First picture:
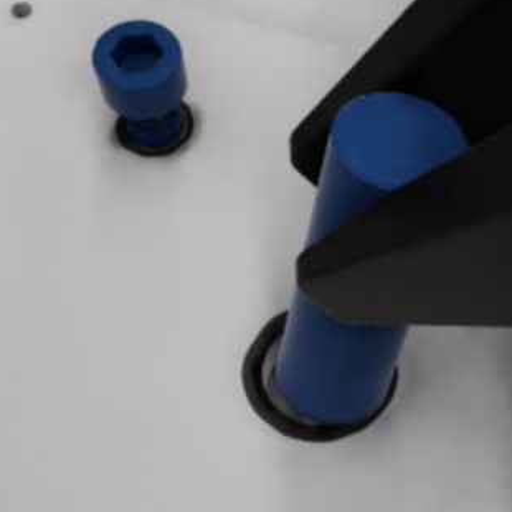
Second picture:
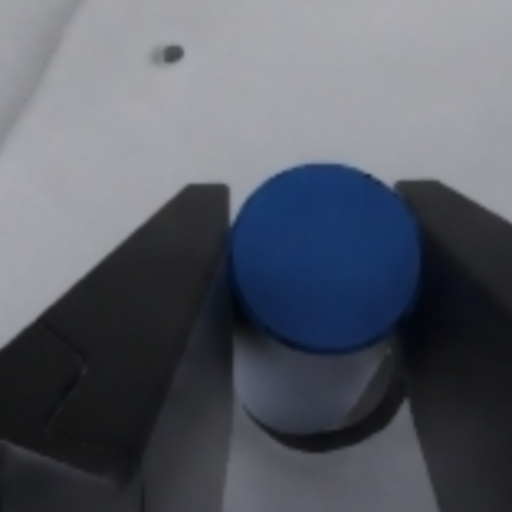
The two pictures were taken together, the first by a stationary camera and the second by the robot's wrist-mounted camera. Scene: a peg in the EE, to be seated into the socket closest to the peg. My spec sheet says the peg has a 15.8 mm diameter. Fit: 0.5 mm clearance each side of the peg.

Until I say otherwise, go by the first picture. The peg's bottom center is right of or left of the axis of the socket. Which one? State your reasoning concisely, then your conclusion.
Bottom at (331,378), socket at (321,369)
Gap along the axis ≈ 2.7 mm
Pushed straight in, it lands at (332,386)
Its miss has a component of 9.3 px right
Scale that way ≈ 7.05 px/mm
Offset = 9.3 / 7.05 = 1.3 mm
Final answer: Right
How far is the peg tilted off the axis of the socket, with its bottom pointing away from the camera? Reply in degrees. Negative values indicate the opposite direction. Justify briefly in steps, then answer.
Bottom at (331,378)
30 mm back along its center line: (370,245)
If it were straight, that would be at (326,282)
The difference has a component of 36.9 px farther from the camera
At about 7.21 px/mm, that's 36.9 / 7.21 = 5.1 mm
Its back end leans asin(5.1 / 30) = 10° that way, so its bottom points closer to the camera
Final answer: -10
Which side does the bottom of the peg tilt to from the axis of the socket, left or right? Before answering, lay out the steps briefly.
Bottom at (331,378)
30 mm back along its center line: (370,245)
If it were straight, that would be at (326,282)
The difference has a component of 47.2 px right
At about 8.23 px/mm, that's 47.2 / 8.23 = 5.7 mm
Its back end leans asin(5.7 / 30) = 11° that way, so its bottom points left
Final answer: Left
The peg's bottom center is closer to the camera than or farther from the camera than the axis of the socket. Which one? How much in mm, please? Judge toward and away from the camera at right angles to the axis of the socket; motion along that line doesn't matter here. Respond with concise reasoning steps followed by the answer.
The first picture: bottom at (331,378), socket at (321,369)
The second picture: bottom at (297,366), socket at (322,361)
Let g be the gap along the axis, d the offset away from the first picture's camera, and s the offset to the right in the first picture
s ≈ 1.3 mm
In the first picture it looks -1.4 mm out along the axis: 0.4 g + 0.92 d - 0.01 s = -1.4
In the second picture it looks 0.4 mm out along the axis: 0.37 g - 0.22 d - 0.9 s = 0.4
Solving: g = 2.7 mm, d = -2.7 mm
Final answer: 2.7 mm closer
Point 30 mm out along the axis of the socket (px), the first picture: (314,273)
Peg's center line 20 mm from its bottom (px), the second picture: (306,331)
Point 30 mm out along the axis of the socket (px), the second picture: (285,252)
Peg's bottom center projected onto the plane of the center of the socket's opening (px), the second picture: (301,374)
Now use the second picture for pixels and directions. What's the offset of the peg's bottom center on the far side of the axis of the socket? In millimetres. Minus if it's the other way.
-0.6
